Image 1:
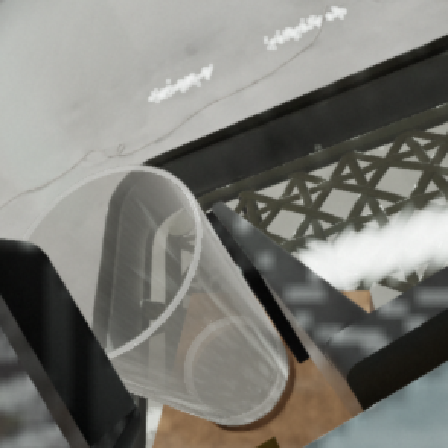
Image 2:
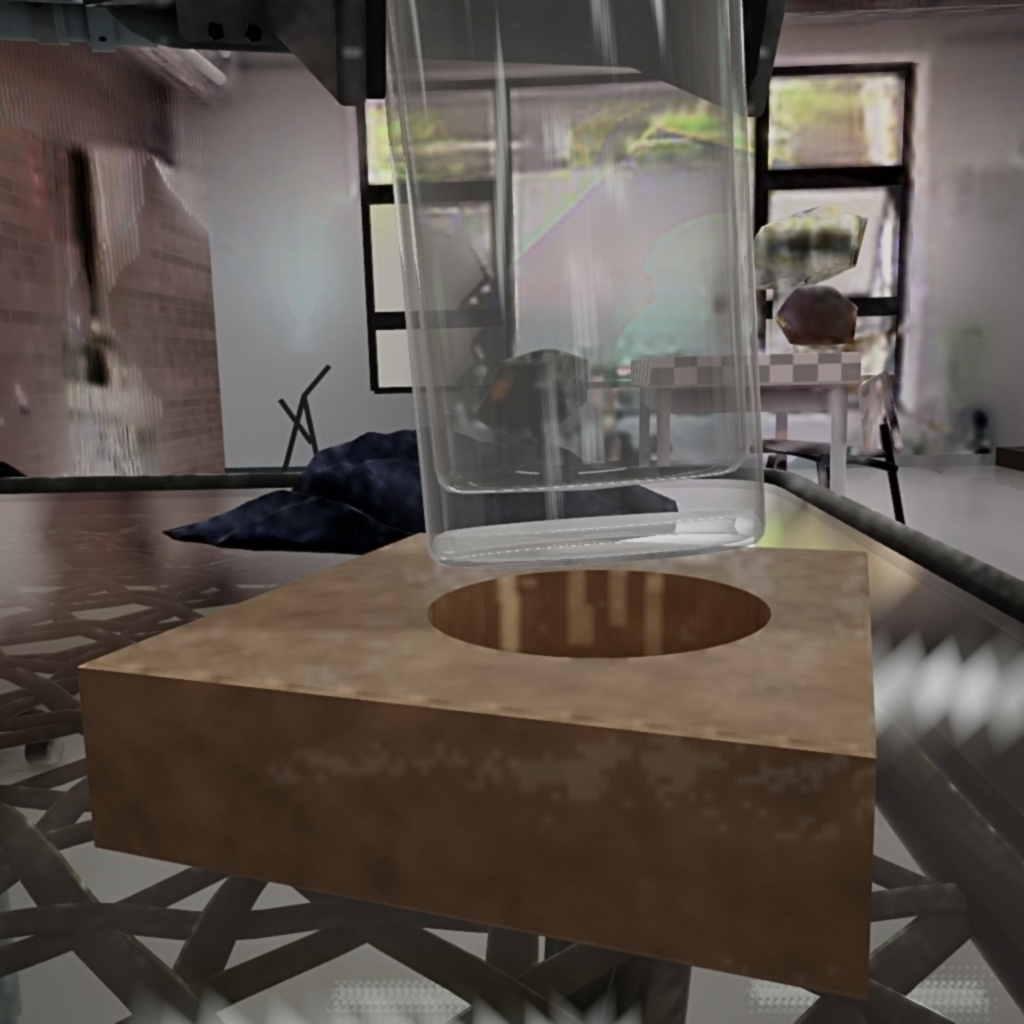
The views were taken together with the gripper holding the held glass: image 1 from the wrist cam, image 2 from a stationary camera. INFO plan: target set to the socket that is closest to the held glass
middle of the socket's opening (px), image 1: (241, 374)
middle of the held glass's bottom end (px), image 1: (235, 368)
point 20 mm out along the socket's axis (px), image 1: (226, 360)
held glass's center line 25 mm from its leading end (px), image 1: (218, 354)
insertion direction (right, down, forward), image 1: [0.42, 0.56, 0.71]
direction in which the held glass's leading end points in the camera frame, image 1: [0.36, 0.47, 0.80]
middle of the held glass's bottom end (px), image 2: (595, 552)
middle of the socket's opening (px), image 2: (596, 606)
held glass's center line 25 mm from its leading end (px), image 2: (584, 395)
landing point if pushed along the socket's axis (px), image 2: (595, 606)
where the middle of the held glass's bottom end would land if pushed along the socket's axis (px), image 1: (241, 374)

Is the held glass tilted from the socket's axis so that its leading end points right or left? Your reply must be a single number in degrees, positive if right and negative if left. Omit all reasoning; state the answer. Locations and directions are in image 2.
3

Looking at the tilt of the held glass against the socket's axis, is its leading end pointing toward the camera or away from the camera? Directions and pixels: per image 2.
toward

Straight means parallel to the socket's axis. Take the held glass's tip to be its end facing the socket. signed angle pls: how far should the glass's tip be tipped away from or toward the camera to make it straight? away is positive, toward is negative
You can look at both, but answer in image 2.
+7°

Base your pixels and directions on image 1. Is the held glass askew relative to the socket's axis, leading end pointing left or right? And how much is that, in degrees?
left, 4°
